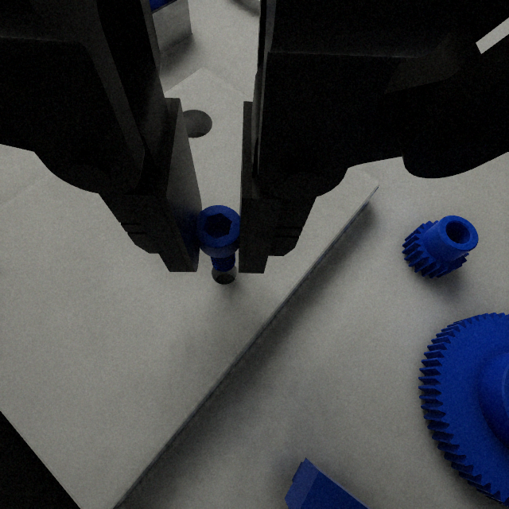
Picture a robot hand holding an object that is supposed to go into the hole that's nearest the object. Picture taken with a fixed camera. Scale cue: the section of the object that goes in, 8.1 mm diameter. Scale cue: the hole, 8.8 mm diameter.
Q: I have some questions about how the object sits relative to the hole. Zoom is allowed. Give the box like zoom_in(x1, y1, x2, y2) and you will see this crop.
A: zoom_in(170, 200, 270, 300)
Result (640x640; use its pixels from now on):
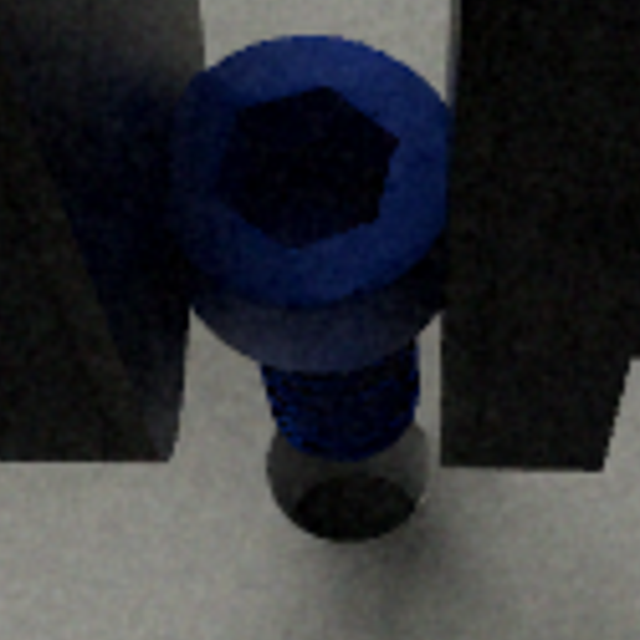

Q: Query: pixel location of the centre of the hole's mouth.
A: (349, 464)

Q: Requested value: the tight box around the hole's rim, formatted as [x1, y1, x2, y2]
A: [269, 391, 429, 540]

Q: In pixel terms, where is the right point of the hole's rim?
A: (430, 457)

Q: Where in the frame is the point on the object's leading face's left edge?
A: (268, 400)

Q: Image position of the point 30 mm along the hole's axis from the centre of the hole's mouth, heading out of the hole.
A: (329, 222)

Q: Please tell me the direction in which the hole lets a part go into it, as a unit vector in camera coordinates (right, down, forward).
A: [-0.06, 0.40, 0.92]

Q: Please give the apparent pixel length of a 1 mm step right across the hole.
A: 17.9

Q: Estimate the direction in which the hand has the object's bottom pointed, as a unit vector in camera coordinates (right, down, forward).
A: [-0.04, 0.35, 0.93]

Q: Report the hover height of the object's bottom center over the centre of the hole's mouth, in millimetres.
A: 5.8 mm

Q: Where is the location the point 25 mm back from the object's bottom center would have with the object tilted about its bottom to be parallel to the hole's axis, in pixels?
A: (326, 171)

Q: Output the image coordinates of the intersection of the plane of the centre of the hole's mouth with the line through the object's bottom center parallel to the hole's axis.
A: (348, 431)

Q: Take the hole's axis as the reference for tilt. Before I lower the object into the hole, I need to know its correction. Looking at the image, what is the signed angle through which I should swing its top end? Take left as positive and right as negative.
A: -1.6°

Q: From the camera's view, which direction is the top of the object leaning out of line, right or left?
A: Left

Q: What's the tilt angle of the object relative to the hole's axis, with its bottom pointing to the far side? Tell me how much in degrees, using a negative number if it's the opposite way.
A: 2.6

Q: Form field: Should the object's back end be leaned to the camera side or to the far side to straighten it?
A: The back end should be leaned 2.6° to the far side.

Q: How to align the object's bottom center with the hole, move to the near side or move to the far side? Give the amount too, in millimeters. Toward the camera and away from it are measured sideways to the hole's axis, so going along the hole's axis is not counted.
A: near side, 2.0 mm
